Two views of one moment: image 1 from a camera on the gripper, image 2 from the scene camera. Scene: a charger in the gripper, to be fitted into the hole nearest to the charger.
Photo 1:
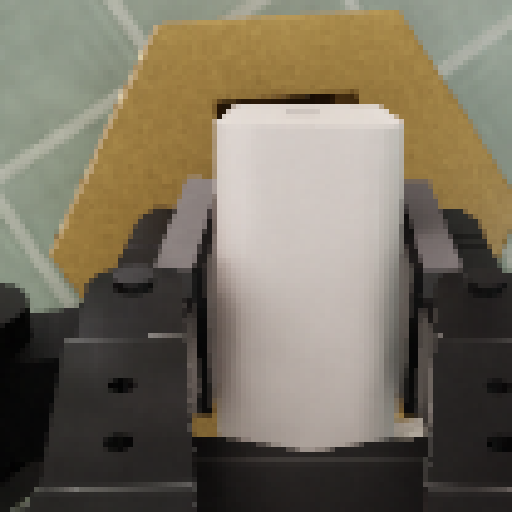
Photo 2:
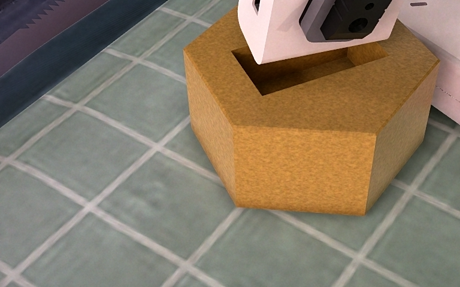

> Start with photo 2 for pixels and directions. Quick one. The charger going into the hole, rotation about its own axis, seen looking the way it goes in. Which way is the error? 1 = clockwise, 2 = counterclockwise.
1

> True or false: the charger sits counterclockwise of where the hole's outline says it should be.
False.

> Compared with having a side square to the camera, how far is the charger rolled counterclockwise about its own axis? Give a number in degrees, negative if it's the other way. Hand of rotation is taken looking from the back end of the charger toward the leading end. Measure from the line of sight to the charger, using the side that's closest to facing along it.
32.9

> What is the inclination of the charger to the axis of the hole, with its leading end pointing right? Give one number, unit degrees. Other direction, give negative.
-8.4

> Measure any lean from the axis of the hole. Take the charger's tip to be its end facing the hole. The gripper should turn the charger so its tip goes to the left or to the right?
So the tip goes to the right.

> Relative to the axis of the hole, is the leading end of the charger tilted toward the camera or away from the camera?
Away

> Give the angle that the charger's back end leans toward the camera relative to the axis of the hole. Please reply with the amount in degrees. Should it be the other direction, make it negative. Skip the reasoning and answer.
9.4
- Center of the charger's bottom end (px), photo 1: [307, 239]
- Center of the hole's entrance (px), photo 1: [297, 231]
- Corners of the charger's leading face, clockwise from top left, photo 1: [248, 104], [369, 105], [365, 366], [249, 366]
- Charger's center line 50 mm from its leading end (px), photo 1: [307, 311]
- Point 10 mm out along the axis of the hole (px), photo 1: [308, 237]
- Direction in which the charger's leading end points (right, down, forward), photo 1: [-0.02, -0.09, 1.00]
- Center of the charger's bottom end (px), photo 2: [311, 32]
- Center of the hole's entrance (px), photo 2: [309, 53]
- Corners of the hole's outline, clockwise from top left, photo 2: [230, 50], [351, 15], [389, 55], [262, 96]
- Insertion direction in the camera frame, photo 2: [0.04, 0.70, 0.71]
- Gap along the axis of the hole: 9.6 mm
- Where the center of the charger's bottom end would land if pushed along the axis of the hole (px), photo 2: [309, 53]
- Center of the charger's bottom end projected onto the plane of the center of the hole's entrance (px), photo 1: [297, 232]

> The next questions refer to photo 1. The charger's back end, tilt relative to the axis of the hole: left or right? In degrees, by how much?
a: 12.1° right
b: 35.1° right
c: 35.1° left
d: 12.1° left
d
